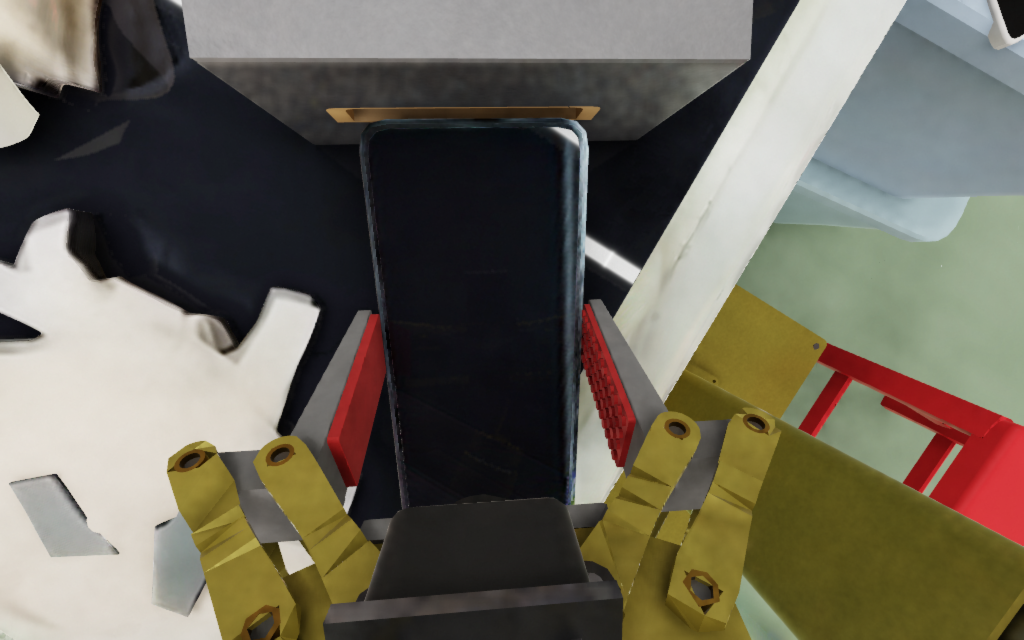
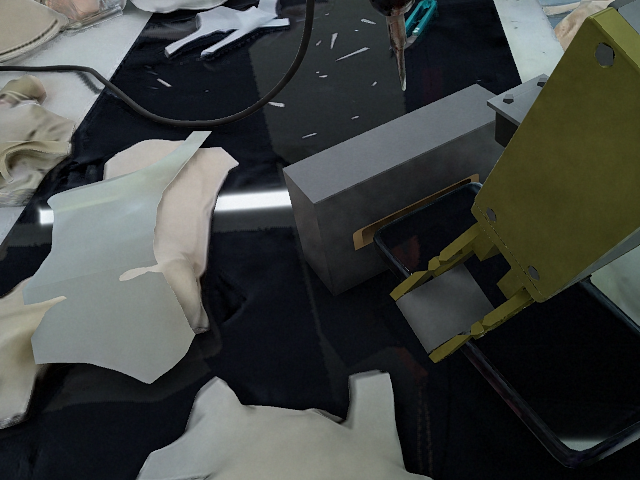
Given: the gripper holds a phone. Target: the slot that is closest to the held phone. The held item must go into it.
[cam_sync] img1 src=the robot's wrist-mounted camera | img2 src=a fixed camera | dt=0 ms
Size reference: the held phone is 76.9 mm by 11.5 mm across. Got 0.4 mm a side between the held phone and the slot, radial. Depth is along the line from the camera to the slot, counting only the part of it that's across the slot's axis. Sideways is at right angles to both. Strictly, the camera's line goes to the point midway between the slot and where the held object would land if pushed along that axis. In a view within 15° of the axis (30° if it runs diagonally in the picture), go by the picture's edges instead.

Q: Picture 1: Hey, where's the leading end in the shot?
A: [474, 120]
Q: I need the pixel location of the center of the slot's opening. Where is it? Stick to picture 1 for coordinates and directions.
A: [467, 114]
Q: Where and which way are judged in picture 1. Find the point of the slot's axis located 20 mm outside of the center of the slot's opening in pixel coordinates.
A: [470, 176]
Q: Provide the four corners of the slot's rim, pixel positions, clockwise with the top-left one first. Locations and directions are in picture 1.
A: [343, 109], [584, 107], [575, 119], [354, 121]
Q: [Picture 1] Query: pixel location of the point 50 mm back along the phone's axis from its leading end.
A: [480, 267]
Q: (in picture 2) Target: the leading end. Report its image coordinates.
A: [422, 210]
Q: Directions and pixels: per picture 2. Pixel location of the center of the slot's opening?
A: [418, 210]
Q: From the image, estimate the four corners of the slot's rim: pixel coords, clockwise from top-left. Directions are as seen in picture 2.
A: [361, 230], [471, 176], [471, 192], [363, 245]
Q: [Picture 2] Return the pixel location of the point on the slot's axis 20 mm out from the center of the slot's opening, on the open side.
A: [437, 228]
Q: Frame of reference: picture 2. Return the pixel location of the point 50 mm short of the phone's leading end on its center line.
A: [475, 263]
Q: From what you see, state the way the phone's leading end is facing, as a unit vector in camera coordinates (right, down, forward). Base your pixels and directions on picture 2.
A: [-0.47, -0.61, 0.64]
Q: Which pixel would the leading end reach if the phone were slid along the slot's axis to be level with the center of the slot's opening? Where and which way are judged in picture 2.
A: [421, 208]
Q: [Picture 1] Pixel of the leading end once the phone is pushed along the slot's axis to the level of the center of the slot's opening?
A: [473, 114]
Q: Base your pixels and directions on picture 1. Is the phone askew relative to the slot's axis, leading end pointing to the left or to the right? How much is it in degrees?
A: 0°
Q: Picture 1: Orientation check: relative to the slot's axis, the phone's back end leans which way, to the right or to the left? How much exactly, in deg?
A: 0°
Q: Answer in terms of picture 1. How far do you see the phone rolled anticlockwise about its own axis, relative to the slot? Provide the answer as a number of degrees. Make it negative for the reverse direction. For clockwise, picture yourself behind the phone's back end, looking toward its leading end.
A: 2
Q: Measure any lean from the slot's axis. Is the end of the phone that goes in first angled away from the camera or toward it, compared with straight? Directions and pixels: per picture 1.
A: toward
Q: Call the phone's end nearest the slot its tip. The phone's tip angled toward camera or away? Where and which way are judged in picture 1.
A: toward
